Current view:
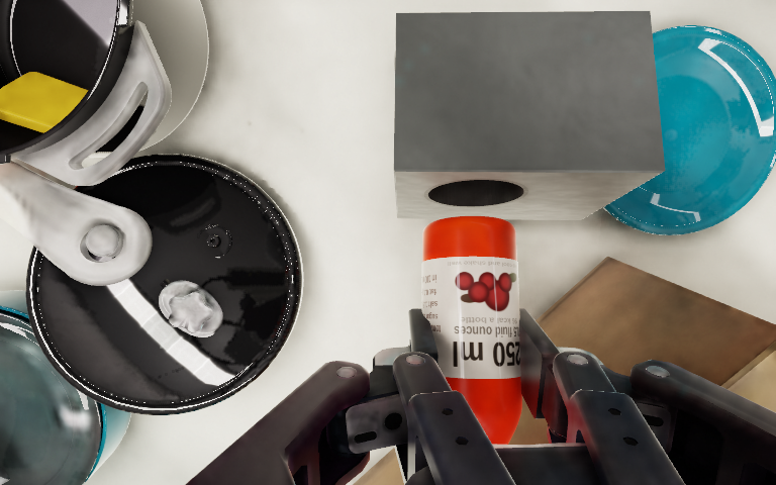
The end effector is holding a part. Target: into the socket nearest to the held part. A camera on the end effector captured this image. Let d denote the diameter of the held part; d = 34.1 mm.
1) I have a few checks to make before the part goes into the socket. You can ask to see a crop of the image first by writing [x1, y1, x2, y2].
[310, 120, 660, 470]
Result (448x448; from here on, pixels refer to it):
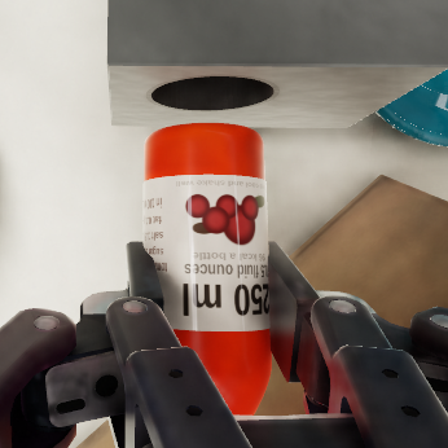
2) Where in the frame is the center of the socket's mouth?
(211, 95)
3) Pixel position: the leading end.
(202, 133)
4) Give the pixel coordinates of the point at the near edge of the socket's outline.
(211, 76)
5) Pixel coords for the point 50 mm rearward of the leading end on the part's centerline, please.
(205, 312)
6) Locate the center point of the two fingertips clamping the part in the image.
(199, 272)
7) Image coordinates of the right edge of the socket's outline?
(273, 93)
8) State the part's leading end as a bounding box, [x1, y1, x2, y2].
[147, 119, 259, 144]
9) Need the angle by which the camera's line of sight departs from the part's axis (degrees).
77°
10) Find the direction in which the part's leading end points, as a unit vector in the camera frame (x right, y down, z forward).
[0.01, -0.98, 0.18]
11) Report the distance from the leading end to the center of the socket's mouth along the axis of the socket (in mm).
11 mm
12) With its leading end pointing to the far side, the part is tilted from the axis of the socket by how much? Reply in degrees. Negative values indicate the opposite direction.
0
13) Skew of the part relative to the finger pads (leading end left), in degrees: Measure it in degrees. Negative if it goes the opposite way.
-1
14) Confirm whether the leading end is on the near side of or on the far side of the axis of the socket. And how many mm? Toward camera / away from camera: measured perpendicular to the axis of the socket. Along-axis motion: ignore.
0 mm
